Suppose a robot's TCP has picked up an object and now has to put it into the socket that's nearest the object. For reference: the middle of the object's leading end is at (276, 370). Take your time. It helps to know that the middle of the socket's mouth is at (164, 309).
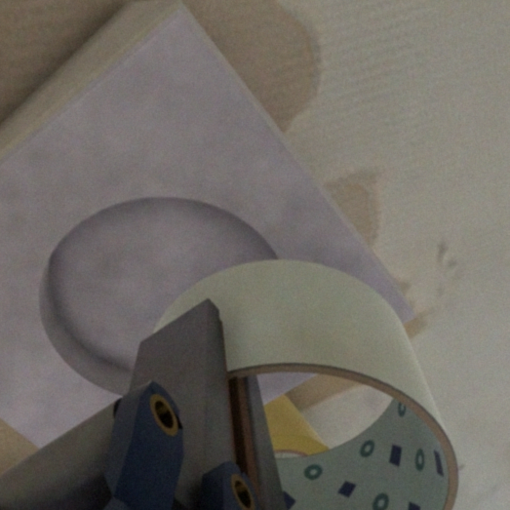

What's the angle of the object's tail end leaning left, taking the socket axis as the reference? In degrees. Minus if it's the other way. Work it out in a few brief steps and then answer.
Leading end at (276, 370)
30 mm back along its center line: (283, 447)
If it were straight, that would be at (291, 448)
The difference has a component of 8.2 px left
At about 3.77 px/mm, that's 8.2 / 3.77 = 2.2 mm
Its tail end leans asin(2.2 / 30) = 4° that way, so its leading end points right
Final answer: 4

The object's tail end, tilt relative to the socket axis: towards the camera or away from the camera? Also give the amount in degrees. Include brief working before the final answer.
Leading end at (276, 370)
30 mm back along its center line: (283, 447)
If it were straight, that would be at (291, 448)
The difference has a component of 1.1 px towards the camera
At about 2.68 px/mm, that's 1.1 / 2.68 = 0.4 mm
Its tail end leans asin(0.4 / 30) = 1° that way, so its leading end points away from the camera
Final answer: 1° towards

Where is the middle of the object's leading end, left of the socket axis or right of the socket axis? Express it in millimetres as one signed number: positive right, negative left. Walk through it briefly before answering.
Leading end at (276, 370), socket at (164, 309)
Gap along the axis ≈ 26.8 mm
Pushed straight in, it lands at (266, 318)
Its miss has a component of 101.1 px right
Scale that way ≈ 2.87 px/mm
Offset = 101.1 / 2.87 = 35.2 mm
Final answer: 35.2

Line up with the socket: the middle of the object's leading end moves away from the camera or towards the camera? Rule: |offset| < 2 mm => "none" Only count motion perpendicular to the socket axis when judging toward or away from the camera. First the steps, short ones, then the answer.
Leading end at (276, 370), socket at (164, 309)
Gap along the axis ≈ 26.8 mm
Pushed straight in, it lands at (266, 318)
Its miss has a component of 16.0 px away from the camera
Scale that way ≈ 2.34 px/mm
Offset = 16.0 / 2.34 = 6.8 mm
Final answer: Towards

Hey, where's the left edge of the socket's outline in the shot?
(40, 317)

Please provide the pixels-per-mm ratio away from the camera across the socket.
2.4

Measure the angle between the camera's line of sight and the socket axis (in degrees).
36

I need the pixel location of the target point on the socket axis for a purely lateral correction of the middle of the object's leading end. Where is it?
(161, 360)
